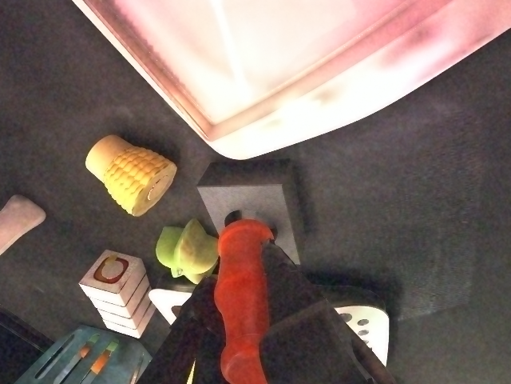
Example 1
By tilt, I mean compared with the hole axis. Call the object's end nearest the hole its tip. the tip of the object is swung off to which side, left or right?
left
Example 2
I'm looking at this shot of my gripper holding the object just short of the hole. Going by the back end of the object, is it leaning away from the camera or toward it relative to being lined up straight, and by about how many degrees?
Toward the camera, 20°
